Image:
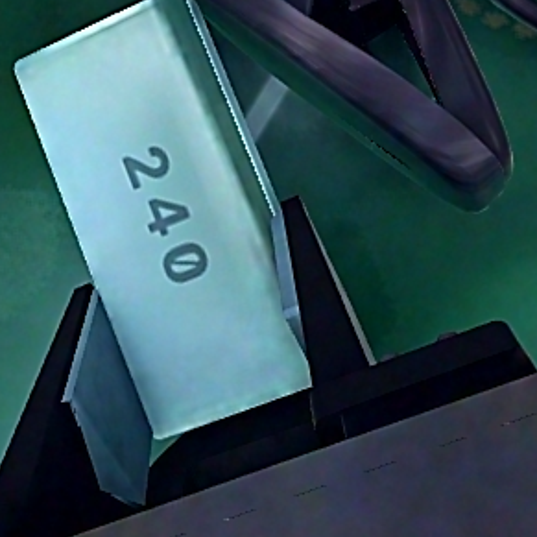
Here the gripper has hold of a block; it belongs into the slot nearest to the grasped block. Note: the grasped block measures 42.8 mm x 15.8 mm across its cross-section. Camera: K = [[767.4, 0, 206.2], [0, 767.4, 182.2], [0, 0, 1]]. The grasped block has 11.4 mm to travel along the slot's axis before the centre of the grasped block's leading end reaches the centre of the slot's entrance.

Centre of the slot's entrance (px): [275, 453]
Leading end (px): [250, 402]
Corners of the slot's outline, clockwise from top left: [187, 464], [366, 402], [375, 439], [178, 506]
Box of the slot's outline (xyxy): [178, 402, 375, 506]
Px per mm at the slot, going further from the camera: 2.2
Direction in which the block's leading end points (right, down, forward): [0.37, 0.92, -0.10]
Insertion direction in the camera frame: [0.40, 0.91, 0.12]
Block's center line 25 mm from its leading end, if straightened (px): [205, 300]
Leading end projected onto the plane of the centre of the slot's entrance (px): [271, 448]
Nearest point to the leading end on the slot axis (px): [254, 406]
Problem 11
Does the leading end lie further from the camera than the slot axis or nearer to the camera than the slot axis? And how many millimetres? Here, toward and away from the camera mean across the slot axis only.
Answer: 2.7 mm further
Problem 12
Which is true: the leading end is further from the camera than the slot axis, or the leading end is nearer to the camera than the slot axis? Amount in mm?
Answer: 2.7 mm further
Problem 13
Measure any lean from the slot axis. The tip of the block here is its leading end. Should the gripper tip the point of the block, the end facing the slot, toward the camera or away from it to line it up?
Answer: Away from it
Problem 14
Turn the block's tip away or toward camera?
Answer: away
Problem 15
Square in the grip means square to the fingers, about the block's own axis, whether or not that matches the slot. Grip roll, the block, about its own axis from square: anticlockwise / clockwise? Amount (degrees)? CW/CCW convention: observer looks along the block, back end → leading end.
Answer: 1° anticlockwise
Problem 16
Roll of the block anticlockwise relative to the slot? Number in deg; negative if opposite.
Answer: -1
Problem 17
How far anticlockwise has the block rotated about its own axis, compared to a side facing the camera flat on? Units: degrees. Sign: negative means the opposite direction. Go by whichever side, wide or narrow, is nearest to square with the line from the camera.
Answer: -13
